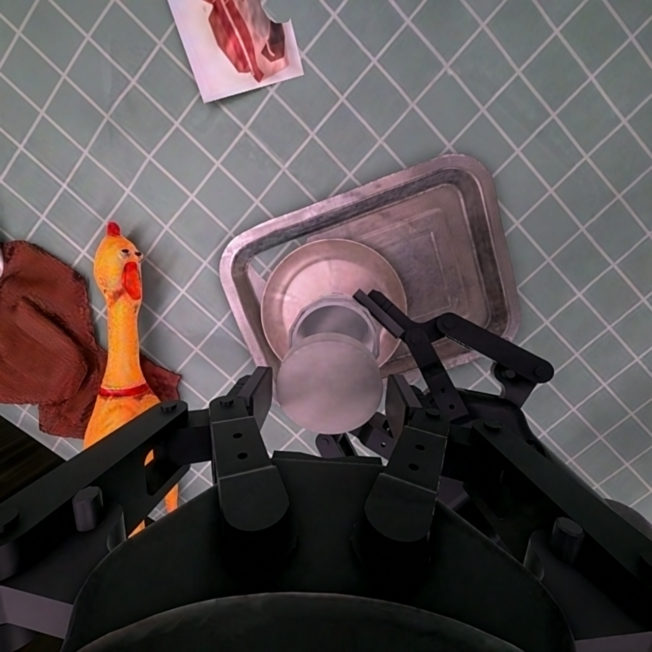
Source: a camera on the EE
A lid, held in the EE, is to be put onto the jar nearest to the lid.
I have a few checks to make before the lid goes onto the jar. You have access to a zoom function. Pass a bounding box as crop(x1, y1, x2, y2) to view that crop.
crop(240, 230, 480, 470)
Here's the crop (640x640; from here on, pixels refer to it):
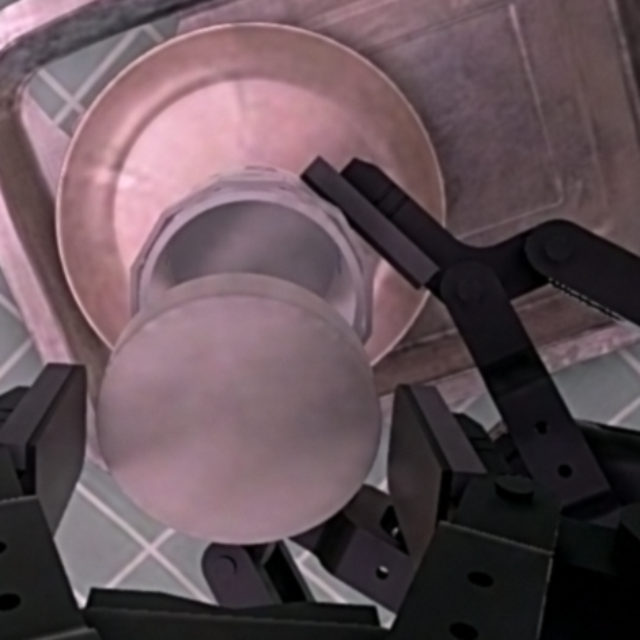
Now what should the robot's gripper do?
Swing the lid's tail end 8° towards the camera, pivoting on its leading end. Shift the lid 0.6 mm right and 18.4 mm towards the camera. Then guide it straight on.
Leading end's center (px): [247, 402]
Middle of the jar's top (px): [251, 303]
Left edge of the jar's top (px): [137, 302]
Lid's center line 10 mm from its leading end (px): [246, 430]
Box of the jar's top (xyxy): [140, 191, 364, 407]
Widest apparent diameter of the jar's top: 227 px
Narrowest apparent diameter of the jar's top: 217 px
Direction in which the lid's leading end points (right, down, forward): [0.04, -0.35, 0.94]
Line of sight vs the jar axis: 16°
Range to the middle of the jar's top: 16.2 cm
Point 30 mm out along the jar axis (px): [251, 352]
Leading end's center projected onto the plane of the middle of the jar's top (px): [247, 389]
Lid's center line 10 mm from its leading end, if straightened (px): [247, 423]
